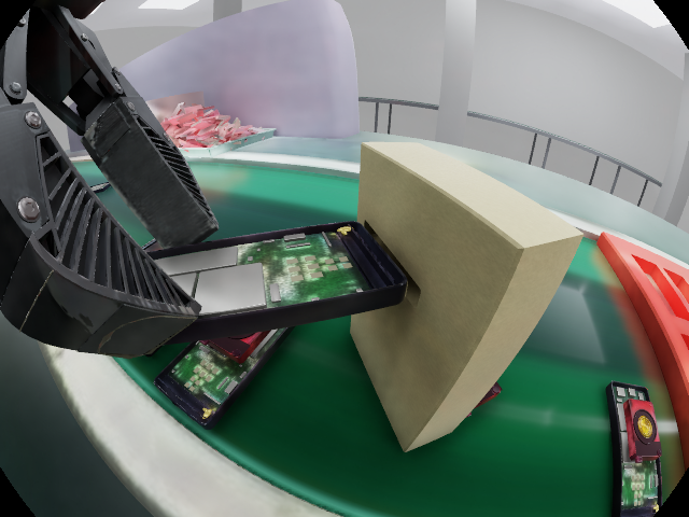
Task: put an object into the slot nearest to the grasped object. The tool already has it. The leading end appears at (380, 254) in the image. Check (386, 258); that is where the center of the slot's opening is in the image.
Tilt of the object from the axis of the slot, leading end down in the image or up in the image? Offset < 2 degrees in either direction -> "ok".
ok
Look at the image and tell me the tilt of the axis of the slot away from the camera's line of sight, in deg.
66 degrees
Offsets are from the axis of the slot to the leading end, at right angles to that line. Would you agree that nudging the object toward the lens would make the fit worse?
Yes
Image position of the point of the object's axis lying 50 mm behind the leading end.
(247, 276)
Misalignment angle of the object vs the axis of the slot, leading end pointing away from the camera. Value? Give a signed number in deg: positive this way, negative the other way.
0
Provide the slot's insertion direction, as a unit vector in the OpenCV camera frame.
[0.95, -0.15, 0.26]
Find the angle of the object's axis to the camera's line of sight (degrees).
68 degrees
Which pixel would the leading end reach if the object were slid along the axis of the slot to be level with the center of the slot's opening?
(387, 253)
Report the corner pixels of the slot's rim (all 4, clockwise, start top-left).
(364, 218), (421, 290), (415, 310), (363, 236)
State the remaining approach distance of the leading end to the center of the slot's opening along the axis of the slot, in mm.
3 mm
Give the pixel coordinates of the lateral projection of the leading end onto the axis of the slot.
(379, 259)
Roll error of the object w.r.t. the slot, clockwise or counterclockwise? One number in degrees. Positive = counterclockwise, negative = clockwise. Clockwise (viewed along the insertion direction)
+3
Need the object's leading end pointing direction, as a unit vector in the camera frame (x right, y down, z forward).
[0.95, -0.15, 0.26]
